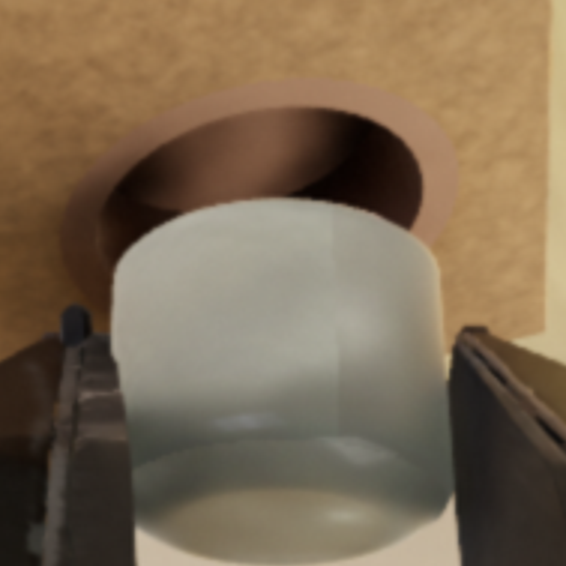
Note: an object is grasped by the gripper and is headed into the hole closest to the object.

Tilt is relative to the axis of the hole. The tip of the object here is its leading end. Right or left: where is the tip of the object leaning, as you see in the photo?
right
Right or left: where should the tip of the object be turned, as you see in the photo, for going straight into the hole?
left
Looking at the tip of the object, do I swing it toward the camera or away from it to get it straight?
Away
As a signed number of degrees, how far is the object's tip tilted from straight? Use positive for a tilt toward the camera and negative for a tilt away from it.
+6°
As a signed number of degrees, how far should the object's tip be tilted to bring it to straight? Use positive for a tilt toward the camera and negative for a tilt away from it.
-6°
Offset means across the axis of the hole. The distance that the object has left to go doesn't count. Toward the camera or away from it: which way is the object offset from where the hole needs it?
Toward
